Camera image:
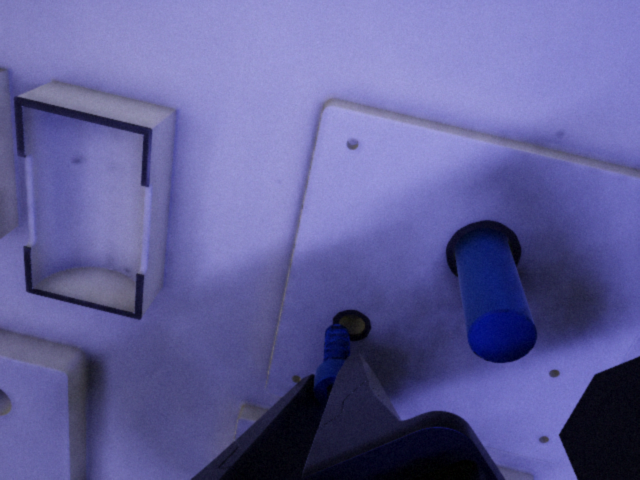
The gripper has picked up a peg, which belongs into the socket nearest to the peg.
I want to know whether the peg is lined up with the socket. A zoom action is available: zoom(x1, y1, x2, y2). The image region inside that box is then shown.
zoom(280, 290, 390, 400)
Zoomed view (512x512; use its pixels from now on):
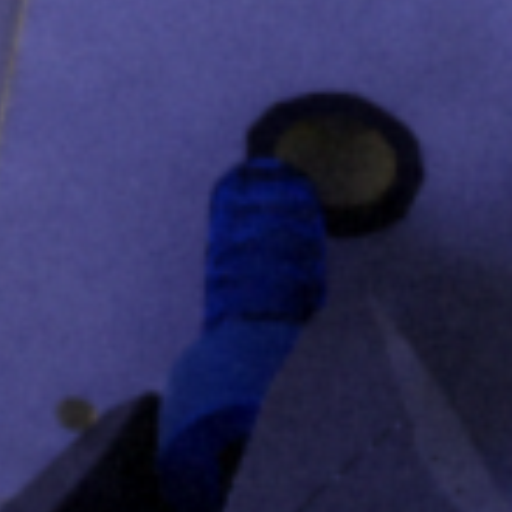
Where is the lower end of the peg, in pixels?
(267, 206)
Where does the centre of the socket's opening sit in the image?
(334, 165)
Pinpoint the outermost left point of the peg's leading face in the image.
(208, 199)
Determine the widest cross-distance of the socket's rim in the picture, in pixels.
123 px
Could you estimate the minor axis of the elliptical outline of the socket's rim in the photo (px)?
99 px
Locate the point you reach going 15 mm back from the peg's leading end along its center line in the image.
(264, 342)
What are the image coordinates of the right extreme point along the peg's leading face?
(325, 212)
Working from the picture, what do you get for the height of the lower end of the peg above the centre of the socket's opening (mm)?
3.4 mm
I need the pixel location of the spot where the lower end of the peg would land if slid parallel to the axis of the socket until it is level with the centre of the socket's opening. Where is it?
(272, 177)
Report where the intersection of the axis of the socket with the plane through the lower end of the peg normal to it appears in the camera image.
(330, 194)
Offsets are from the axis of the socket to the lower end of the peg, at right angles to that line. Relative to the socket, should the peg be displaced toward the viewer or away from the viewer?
Toward the viewer
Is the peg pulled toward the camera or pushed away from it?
pushed
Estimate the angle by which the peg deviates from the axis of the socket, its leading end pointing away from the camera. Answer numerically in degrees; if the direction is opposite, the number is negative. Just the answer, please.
2
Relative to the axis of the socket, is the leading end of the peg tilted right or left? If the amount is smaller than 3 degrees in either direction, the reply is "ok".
Left
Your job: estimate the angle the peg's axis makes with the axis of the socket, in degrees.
5 degrees
